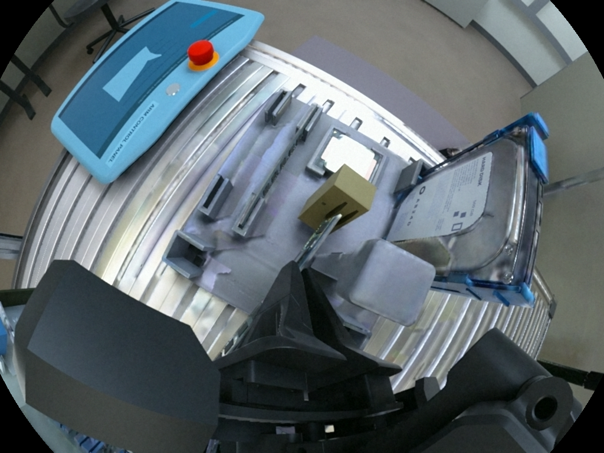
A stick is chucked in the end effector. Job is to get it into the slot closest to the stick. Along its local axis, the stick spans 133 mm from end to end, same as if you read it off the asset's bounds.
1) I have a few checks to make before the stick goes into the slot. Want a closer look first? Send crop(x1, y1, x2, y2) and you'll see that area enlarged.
crop(150, 140, 390, 380)
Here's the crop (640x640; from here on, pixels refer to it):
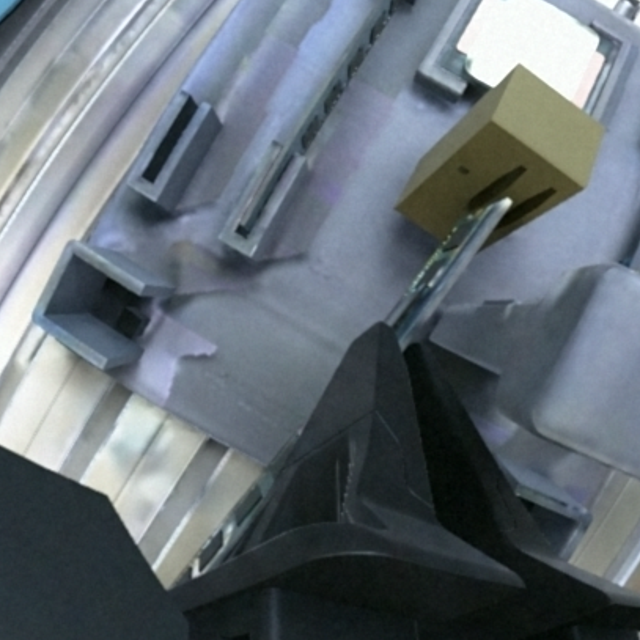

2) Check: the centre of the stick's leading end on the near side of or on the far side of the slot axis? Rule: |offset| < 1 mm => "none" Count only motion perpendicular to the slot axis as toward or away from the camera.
none

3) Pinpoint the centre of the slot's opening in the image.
(492, 190)

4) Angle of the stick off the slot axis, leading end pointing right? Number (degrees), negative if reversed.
12

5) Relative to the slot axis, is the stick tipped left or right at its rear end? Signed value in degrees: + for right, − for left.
-12

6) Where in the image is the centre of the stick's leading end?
(483, 211)

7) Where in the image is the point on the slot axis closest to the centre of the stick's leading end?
(483, 210)

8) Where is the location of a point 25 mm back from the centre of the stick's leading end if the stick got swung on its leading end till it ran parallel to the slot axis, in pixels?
(448, 289)

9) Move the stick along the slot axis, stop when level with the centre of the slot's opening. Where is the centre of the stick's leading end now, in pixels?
(492, 191)

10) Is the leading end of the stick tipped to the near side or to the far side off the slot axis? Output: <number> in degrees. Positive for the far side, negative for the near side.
-9

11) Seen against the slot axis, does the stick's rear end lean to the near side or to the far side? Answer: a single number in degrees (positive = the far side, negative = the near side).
9

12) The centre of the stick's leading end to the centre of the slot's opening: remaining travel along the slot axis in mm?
7 mm
